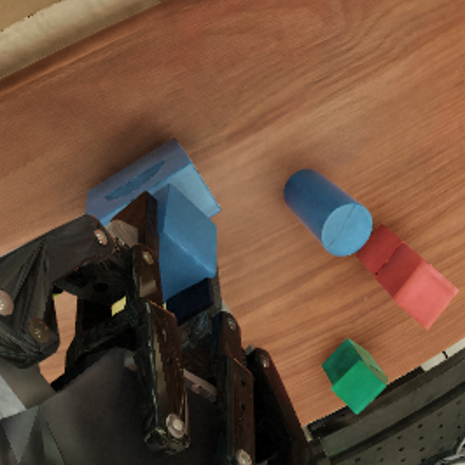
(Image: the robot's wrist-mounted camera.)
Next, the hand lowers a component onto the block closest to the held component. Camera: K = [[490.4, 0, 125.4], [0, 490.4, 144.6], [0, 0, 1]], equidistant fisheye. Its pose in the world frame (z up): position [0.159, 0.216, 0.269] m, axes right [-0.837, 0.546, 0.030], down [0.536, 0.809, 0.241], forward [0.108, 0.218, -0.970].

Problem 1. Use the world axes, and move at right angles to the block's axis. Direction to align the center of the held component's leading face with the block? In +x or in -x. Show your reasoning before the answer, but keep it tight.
Move right ≈ -6.4 mm, along [-0.94, 0.33, 0.00]
Move away from the camera ≈ 9.2 mm, along [0.33, 0.94, 0.00]
x: -6.4 × -0.94 + 9.2 × 0.33 = 9.1 mm
Answer: +x
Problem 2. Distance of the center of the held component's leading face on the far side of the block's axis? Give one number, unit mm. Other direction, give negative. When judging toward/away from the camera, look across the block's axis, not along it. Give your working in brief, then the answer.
Leading end at (168, 221), block at (152, 221)
Gap along the axis ≈ 25.7 mm
Pushed straight on, it lands at (161, 200)
Its miss has a component of 18.2 px towards the camera
Scale that way ≈ 1.99 px/mm
Offset = 18.2 / 1.99 = 9.1 mm
Answer: -9.1
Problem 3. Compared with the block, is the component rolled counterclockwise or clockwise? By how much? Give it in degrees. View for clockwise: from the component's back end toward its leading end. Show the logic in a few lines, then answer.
Across its leading end, its midline runs from (143, 200) to (191, 241)
Matched to the block, that would run from (149, 197) to (185, 244)
So it's rolled about 12° counterclockwise
Answer: 12° counterclockwise
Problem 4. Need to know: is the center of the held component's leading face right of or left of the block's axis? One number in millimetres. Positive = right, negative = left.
+6.4
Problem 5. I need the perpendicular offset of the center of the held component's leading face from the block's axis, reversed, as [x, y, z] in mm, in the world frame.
[9.1, 6.5, 0.0]
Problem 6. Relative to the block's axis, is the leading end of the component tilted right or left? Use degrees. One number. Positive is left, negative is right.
-15
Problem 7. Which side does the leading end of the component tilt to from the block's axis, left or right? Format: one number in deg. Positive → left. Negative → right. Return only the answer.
-15
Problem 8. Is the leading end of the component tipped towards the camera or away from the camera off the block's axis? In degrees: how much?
15° towards
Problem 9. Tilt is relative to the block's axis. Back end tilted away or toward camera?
away
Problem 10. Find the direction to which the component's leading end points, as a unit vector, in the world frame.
[-0.32, -0.15, -0.93]
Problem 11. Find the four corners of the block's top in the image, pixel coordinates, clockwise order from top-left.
(81, 230), (191, 161), (223, 211), (116, 275)
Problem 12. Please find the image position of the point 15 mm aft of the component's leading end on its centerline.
(164, 246)
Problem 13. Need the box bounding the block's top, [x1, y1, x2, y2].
[81, 161, 223, 275]
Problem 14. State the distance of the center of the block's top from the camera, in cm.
23.0 cm
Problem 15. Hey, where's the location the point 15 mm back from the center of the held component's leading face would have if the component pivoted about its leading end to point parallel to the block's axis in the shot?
(172, 237)
